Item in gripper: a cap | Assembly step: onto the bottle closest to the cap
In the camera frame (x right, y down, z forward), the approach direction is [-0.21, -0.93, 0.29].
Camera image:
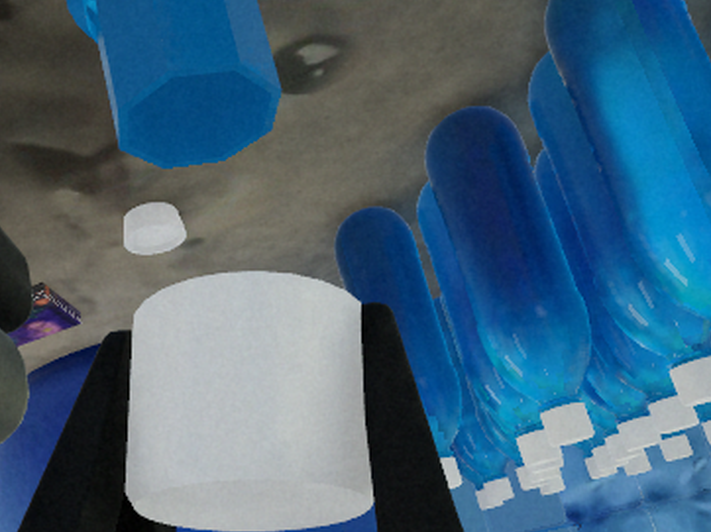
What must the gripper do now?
Tilt the cap's tail end 11 degrees to the right and 6 degrees away from the viewer, pivoting on its leading end. Shift the cap 2 mm away from the viewer. Then push it straight on.

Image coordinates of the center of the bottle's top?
(199, 120)

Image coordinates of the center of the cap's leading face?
(250, 328)

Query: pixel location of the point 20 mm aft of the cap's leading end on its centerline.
(252, 476)

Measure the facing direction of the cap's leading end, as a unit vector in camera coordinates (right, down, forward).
[-0.01, -0.92, 0.38]

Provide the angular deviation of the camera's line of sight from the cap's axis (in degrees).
65 degrees

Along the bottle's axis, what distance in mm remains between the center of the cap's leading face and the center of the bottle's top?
34 mm

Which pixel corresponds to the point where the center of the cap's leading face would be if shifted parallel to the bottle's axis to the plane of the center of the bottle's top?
(198, 110)
